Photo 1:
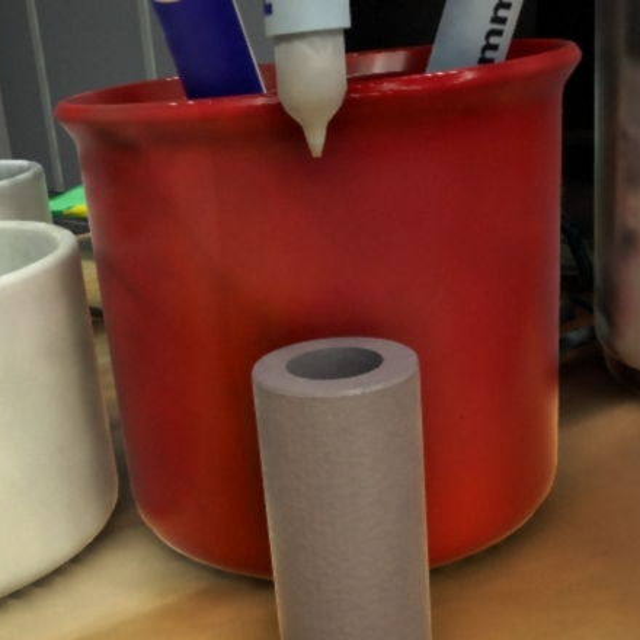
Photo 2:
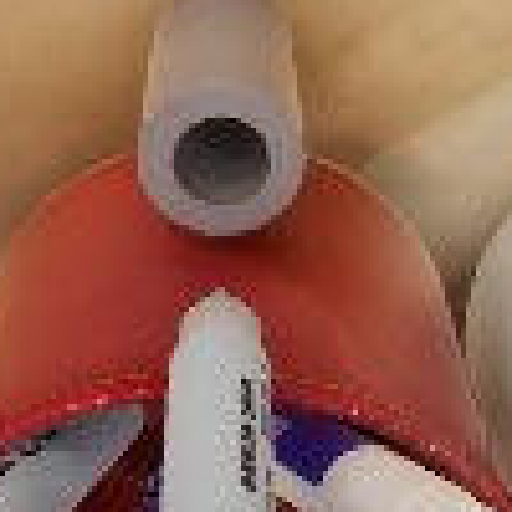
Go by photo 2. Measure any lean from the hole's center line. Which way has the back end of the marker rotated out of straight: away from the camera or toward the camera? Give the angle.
Away from the camera, 2.3°

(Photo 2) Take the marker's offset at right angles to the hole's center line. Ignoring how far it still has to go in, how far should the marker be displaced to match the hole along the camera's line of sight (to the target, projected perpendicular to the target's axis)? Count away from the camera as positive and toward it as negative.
-4.1 mm
